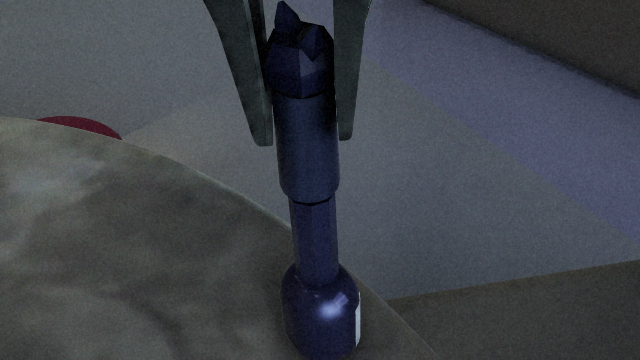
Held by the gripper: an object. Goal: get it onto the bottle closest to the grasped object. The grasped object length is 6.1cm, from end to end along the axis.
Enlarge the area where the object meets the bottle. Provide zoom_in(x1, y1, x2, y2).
zoom_in(180, 10, 420, 250)
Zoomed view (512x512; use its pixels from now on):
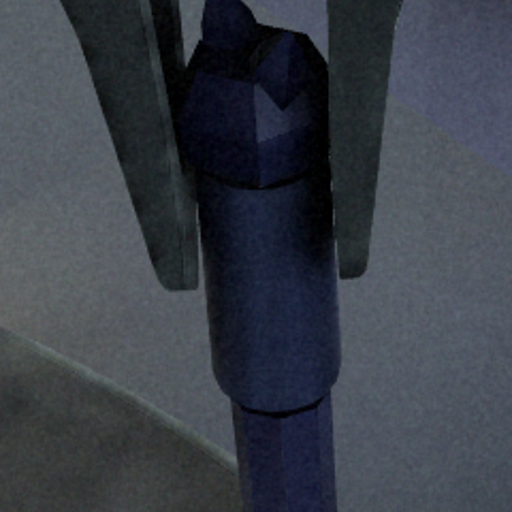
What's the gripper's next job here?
Swing the object's top 10 degrees away from the camera, pivoting on its leading end. Move the object 3.3 mm towards the camera. Then slide it straight on.
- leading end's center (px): (277, 365)
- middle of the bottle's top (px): (280, 388)
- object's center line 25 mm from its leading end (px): (267, 241)
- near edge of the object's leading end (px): (280, 412)
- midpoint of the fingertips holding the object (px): (266, 286)
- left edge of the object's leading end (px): (212, 370)
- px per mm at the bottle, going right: 6.3
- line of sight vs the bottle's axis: 55 degrees
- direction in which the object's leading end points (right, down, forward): [0.04, 0.72, 0.69]
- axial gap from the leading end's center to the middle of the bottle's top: 2.2 mm
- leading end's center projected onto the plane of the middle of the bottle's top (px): (278, 376)
